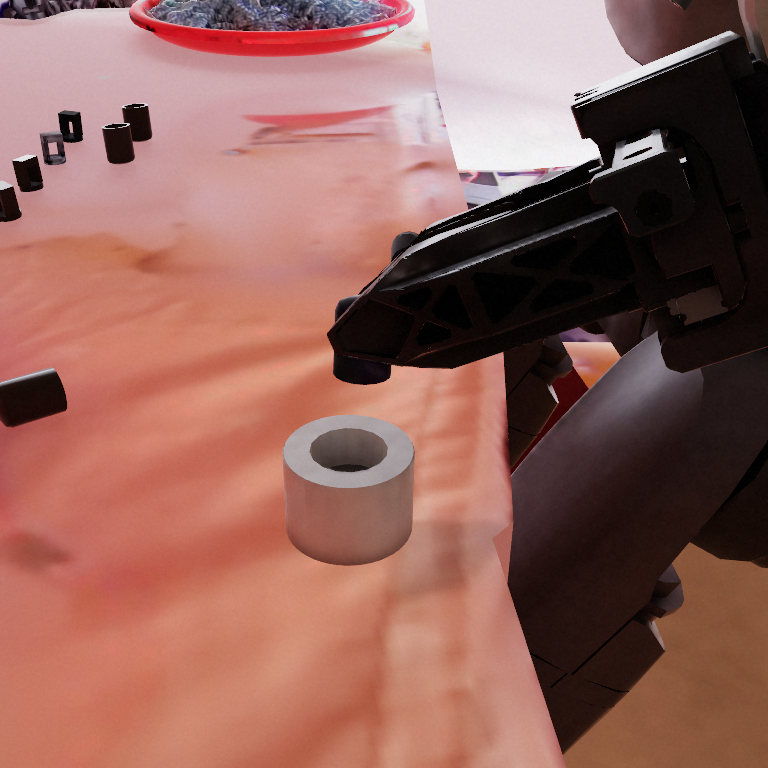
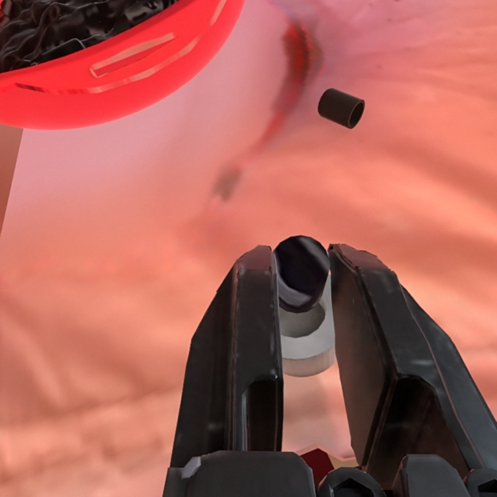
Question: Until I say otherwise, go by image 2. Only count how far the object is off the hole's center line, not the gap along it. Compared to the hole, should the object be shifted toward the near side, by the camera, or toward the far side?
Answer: Toward the far side, 3 mm.

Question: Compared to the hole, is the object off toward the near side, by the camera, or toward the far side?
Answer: Toward the near side, 3 mm.

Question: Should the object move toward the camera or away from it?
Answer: away

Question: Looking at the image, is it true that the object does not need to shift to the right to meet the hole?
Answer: Yes

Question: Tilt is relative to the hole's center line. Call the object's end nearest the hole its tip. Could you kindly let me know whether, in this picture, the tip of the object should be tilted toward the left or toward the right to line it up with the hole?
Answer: The tip should be tilted toward the right.

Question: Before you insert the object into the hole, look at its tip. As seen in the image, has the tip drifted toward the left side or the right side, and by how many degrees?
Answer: The left side, 7 degrees

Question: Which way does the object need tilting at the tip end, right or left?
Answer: Right
